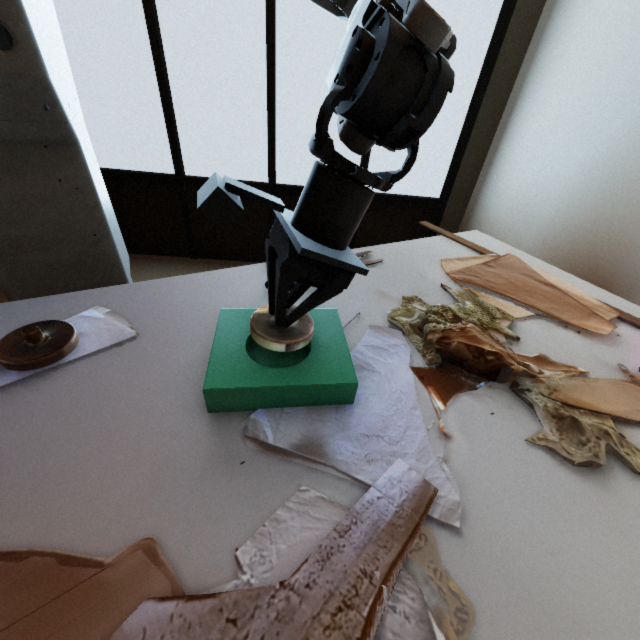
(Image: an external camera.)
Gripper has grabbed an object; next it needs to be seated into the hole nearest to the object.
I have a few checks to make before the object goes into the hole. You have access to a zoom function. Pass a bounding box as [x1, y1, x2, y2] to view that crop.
[200, 280, 320, 400]
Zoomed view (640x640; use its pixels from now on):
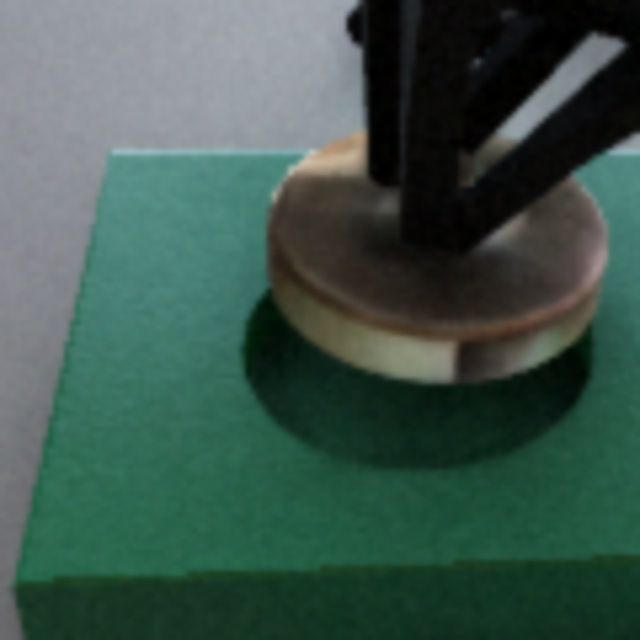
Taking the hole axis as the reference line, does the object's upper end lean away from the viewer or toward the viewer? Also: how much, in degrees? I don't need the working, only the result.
0°
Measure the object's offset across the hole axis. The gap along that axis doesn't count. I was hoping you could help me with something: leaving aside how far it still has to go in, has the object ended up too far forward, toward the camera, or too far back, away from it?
back
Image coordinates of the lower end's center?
[436, 270]
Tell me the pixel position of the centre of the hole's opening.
[420, 340]
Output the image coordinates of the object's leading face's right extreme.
[599, 279]
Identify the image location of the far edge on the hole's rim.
[422, 230]
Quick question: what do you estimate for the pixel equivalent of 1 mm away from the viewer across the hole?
3.4
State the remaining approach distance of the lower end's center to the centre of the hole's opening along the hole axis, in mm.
5.3 mm
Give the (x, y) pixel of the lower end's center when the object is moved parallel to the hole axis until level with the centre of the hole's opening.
[436, 289]
